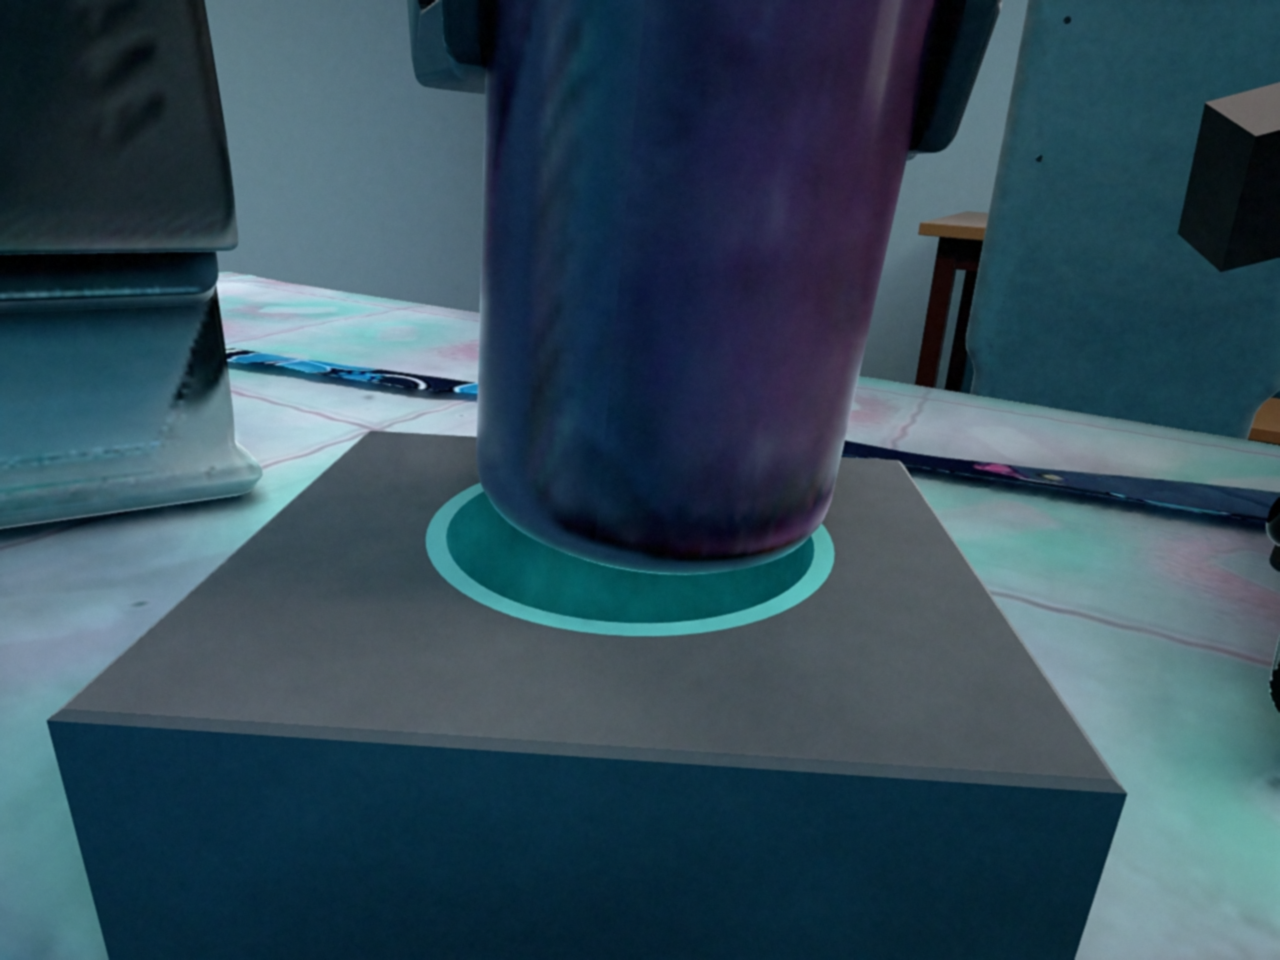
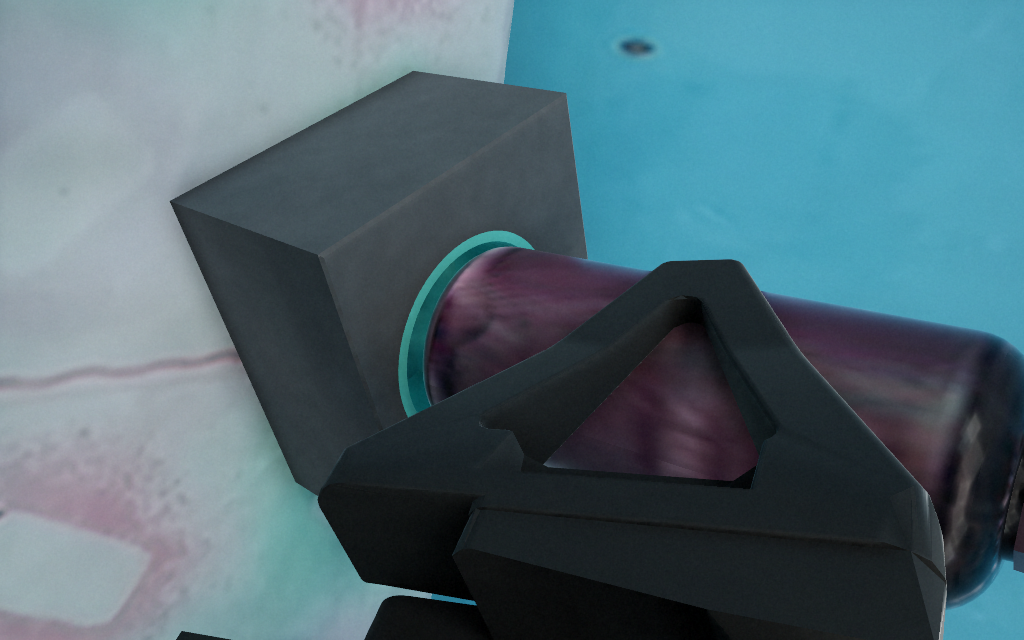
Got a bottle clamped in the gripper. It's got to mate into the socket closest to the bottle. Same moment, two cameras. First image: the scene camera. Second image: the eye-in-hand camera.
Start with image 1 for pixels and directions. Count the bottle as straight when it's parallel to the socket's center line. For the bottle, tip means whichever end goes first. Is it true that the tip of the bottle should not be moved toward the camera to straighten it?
No
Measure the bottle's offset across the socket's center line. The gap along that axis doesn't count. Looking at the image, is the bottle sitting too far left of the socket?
No
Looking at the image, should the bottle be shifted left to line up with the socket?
Yes
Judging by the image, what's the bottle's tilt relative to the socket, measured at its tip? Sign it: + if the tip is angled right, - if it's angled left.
-3.7°
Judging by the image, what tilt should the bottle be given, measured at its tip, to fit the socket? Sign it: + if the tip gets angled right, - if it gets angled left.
3.7°
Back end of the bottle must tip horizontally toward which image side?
Left
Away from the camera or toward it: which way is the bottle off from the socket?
away
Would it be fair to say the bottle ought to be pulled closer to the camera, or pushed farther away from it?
pulled
